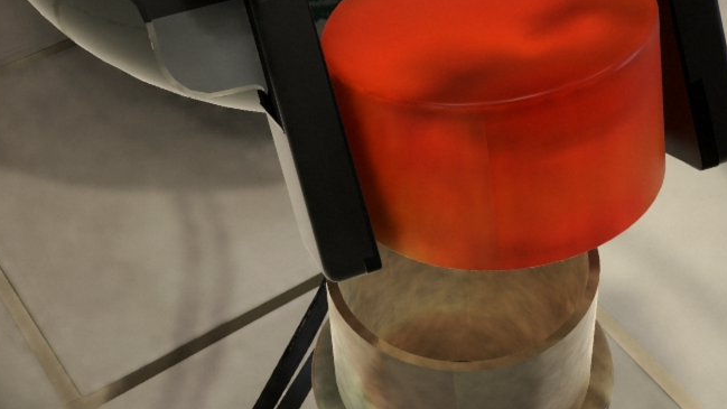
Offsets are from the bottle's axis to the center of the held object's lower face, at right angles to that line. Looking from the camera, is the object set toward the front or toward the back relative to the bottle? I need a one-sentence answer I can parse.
It is set toward the back.
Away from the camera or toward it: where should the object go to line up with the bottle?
Toward it
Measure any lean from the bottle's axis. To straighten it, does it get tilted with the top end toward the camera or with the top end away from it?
Top toward
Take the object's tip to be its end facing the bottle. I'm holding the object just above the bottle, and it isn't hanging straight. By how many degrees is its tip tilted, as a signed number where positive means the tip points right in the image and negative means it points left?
7°
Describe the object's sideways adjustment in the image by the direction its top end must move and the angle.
Right, 7°
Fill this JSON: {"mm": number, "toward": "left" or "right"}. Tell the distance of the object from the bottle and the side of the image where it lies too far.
{"mm": 6, "toward": "right"}
